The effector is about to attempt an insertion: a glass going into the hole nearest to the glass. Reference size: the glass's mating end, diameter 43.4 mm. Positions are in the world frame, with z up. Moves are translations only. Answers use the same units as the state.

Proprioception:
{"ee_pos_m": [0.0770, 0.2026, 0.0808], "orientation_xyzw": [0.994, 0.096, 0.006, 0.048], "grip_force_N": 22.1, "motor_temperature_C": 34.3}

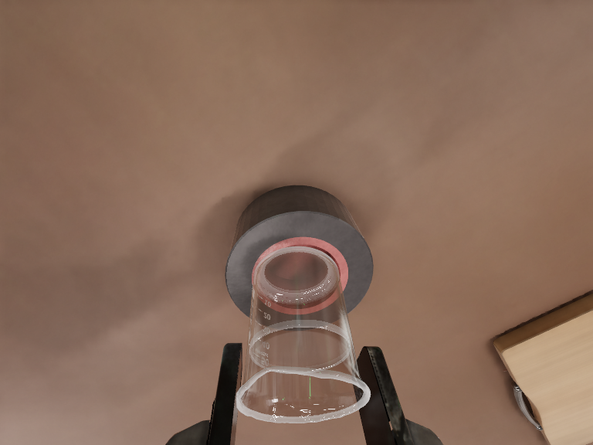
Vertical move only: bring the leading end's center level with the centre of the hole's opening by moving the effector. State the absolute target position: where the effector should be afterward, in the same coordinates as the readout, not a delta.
[0.0770, 0.2026, 0.0764]
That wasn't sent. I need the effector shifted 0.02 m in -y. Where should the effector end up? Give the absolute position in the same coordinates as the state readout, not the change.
[0.0770, 0.1826, 0.0808]
